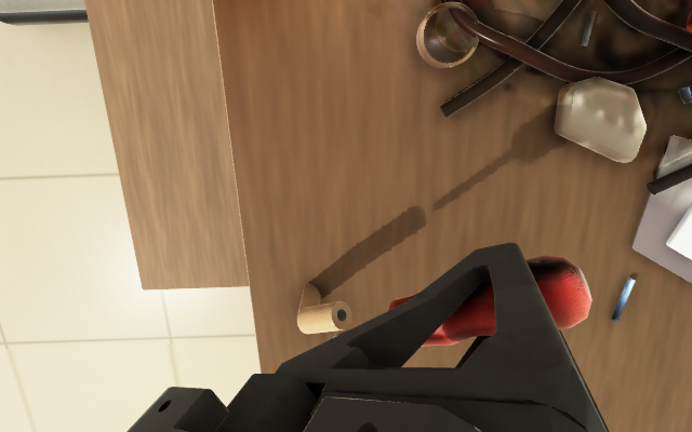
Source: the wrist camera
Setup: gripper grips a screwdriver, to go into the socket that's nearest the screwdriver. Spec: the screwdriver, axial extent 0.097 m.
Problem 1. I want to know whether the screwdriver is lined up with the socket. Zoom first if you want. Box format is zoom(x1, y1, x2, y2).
zoom(260, 300, 390, 430)
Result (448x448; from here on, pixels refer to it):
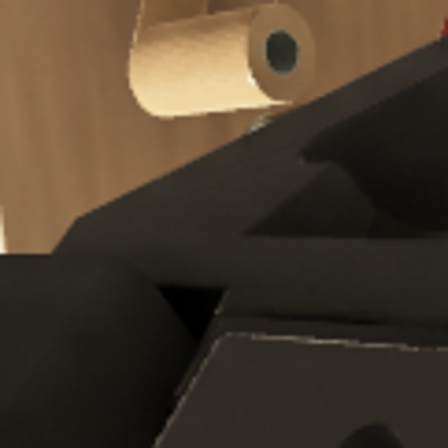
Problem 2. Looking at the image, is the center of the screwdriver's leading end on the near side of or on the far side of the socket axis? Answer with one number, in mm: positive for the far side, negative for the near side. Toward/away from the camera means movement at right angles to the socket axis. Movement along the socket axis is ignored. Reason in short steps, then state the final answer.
Leading end at (244, 140), socket at (281, 52)
Gap along the axis ≈ 0.8 mm
Pushed straight in, it lands at (240, 141)
Its miss has a component of 50.7 px to the near side
Scale that way ≈ 5.9 px/mm
Offset = 50.7 / 5.9 = 8.6 mm
Final answer: -8.6
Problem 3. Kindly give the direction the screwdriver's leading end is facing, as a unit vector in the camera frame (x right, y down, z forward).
[-0.76, 0.34, 0.56]
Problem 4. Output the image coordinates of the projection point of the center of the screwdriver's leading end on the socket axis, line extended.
(286, 51)
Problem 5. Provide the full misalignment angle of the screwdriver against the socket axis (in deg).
9°
